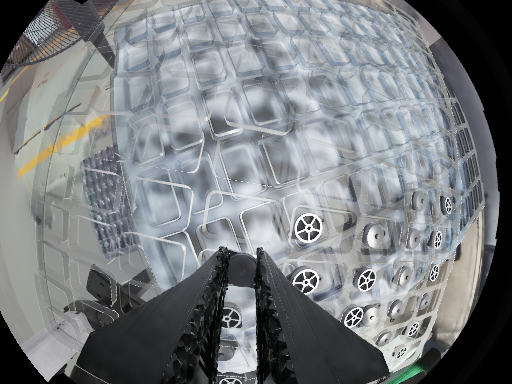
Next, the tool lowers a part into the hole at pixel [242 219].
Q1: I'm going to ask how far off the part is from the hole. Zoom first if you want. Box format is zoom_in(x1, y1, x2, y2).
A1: zoom_in(100, 110, 350, 360)
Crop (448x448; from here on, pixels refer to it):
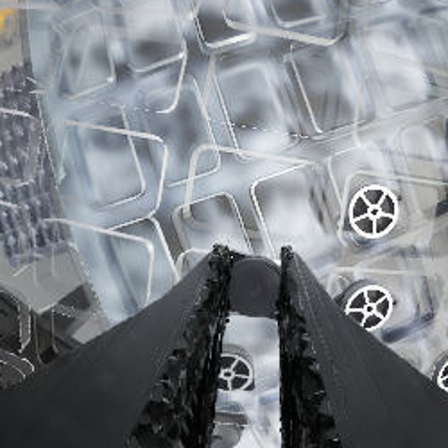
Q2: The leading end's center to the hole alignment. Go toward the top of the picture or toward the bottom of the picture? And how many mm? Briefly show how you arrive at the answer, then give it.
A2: Leading end at [254, 284], hole at [254, 195]
Gap along the axis ≈ 1.4 mm
Pushed straight in, it lands at [254, 282]
Its miss has a component of 87.4 px toward the bottom of the picture
Scale that way ≈ 3.21 px/mm
Offset = 87.4 / 3.21 = 27.2 mm
=> 27.2 mm up
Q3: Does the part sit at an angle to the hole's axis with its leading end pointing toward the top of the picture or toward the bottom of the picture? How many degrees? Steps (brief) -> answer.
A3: Leading end at [254, 284]
10 mm back along its center line: [253, 294]
If it were straight, that would be at [256, 295]
The difference has a component of 0.9 px toward the top of the picture
At about 3.28 px/mm, that's 0.9 / 3.28 = 0.3 mm
Its tail end leans asin(0.3 / 10) = 2° that way, so its leading end points toward the bottom of the picture
=> 2° down
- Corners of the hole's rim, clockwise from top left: [192, 140], [328, 162], [315, 247], [179, 227]
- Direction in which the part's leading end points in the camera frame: [-0.05, 0.09, 0.99]
